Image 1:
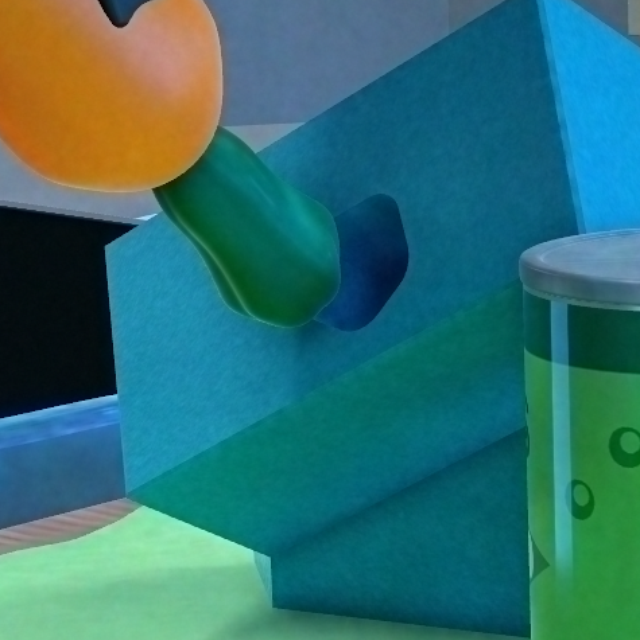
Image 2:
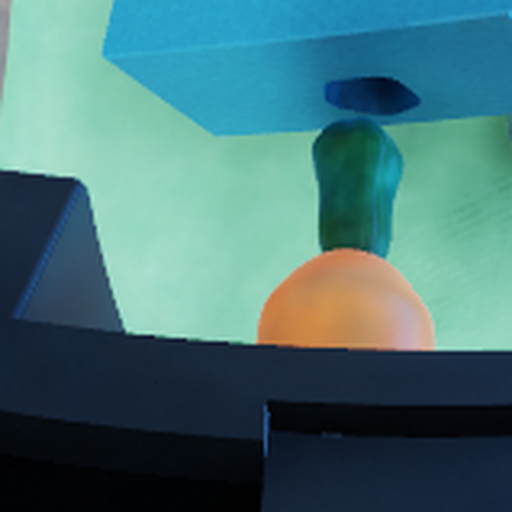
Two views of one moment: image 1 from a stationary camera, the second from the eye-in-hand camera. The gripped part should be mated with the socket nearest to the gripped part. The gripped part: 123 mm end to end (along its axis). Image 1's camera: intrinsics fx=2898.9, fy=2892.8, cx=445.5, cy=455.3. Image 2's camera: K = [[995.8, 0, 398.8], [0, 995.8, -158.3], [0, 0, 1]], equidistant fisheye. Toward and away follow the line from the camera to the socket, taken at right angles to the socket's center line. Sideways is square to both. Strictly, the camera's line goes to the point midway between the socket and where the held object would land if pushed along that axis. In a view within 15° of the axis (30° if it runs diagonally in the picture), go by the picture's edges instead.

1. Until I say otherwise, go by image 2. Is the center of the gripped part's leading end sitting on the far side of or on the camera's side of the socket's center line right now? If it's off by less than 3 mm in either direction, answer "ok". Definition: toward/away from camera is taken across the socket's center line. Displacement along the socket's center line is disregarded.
Far side
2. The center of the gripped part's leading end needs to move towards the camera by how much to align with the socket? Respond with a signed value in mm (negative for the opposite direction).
6.4
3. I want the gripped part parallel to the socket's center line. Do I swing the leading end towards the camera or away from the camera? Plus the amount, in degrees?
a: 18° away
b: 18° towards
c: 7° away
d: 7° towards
b
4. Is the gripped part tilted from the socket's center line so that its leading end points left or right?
Left
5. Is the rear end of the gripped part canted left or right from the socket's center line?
Right
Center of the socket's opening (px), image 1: [356, 263]
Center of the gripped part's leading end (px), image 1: [310, 296]
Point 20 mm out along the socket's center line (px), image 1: [252, 207]
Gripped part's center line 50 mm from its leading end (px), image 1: [82, 38]
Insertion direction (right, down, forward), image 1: [0.63, 0.30, 0.71]
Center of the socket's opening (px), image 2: [371, 96]
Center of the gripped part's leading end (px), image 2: [358, 130]
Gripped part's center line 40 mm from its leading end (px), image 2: [348, 312]
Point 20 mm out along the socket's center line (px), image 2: [363, 196]
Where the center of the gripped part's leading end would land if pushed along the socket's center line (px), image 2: [360, 107]
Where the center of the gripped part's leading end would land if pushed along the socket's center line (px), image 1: [334, 309]
